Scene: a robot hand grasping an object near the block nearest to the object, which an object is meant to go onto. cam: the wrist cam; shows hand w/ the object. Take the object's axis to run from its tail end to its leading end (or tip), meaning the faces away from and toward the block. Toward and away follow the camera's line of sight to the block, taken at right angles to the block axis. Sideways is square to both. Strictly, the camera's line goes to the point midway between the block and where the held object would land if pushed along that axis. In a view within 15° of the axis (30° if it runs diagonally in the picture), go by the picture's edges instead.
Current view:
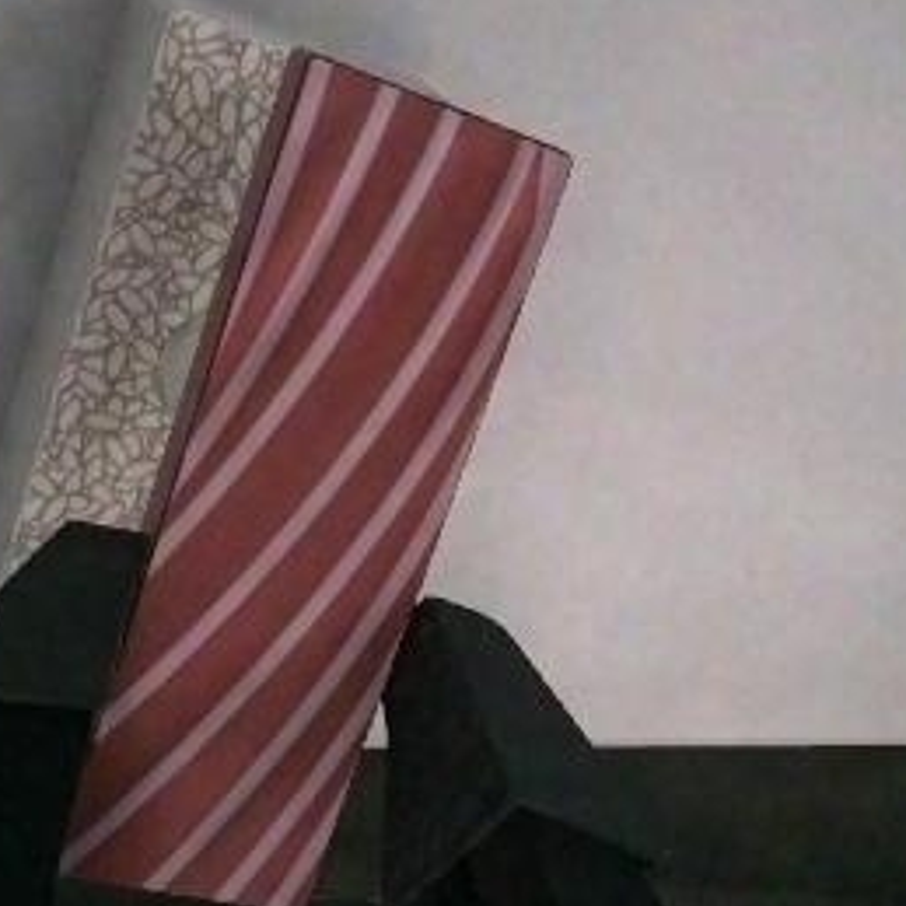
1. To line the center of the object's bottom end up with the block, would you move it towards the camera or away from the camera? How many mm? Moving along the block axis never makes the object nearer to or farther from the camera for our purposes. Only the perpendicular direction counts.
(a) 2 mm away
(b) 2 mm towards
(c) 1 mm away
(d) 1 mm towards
a
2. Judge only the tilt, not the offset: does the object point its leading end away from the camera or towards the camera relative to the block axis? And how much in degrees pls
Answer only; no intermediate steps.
9° away
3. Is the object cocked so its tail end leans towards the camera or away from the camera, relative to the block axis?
Towards
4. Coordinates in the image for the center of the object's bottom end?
(291, 487)
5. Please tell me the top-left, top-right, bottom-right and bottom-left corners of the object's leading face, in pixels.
(291, 42), (548, 134), (291, 867), (45, 823)
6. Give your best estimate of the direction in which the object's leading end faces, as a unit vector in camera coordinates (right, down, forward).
[-0.27, -0.31, 0.91]
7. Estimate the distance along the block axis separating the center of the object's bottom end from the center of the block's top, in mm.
32
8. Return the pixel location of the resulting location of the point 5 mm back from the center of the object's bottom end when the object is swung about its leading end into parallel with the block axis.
(304, 510)
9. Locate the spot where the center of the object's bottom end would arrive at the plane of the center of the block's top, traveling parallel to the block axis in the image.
(221, 365)
